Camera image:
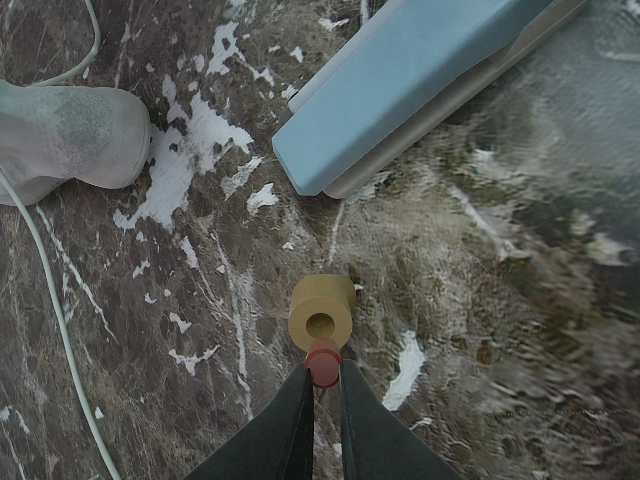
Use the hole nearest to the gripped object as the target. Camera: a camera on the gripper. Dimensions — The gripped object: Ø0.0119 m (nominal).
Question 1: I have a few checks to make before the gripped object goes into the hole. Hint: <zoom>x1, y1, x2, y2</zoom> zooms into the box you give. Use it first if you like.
<zoom>210, 270, 380, 440</zoom>
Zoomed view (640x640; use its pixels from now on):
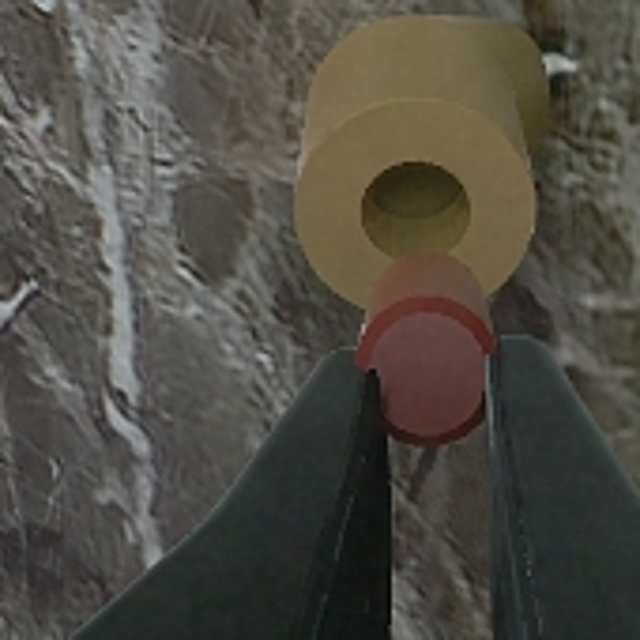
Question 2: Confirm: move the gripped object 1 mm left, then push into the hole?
No. Swing the gripped object's rear end 22° away from the camera, pivoting on its leading end. Then make that move, and push it straight in.
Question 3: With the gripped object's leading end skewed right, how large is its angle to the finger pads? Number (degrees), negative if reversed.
-2
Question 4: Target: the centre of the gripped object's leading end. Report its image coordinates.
(427, 308)
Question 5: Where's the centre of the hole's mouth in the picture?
(415, 212)
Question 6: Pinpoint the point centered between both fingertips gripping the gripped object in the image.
(435, 419)
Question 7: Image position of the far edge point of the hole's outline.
(417, 262)
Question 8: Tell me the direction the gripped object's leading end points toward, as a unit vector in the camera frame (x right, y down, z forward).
[0.01, 0.12, 0.99]
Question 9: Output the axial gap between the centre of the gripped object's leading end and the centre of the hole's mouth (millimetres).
22 mm
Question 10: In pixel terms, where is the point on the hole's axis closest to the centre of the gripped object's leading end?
(419, 311)
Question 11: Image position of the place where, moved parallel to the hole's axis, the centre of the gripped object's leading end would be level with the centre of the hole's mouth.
(422, 210)
